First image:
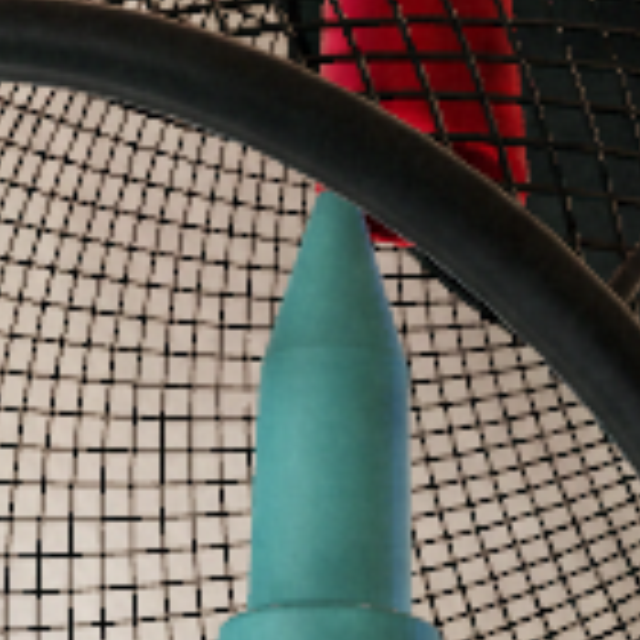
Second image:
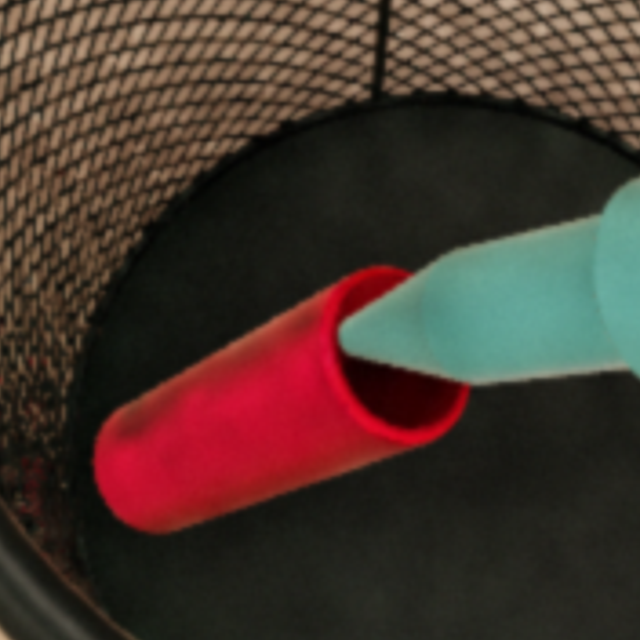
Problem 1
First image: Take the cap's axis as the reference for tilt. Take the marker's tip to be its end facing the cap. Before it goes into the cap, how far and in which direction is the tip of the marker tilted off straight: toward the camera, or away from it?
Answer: 11° toward the camera
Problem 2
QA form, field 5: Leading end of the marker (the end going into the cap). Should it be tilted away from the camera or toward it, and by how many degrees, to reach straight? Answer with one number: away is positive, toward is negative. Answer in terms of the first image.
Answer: 11°
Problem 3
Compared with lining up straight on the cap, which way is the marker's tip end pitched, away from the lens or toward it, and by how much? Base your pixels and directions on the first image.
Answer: Toward the lens, 11°
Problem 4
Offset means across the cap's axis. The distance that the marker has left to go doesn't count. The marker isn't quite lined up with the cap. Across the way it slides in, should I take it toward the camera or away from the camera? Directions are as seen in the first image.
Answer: away
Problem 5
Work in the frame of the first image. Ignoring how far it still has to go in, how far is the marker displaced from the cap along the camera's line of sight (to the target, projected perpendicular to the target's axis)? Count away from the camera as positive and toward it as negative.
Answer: -4.8 mm
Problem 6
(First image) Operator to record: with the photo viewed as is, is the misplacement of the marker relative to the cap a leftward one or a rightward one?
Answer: Leftward
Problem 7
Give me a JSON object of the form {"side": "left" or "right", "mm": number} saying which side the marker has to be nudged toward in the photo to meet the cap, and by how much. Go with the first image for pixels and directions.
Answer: {"side": "right", "mm": 6.5}
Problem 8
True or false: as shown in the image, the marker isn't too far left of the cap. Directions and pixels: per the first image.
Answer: False
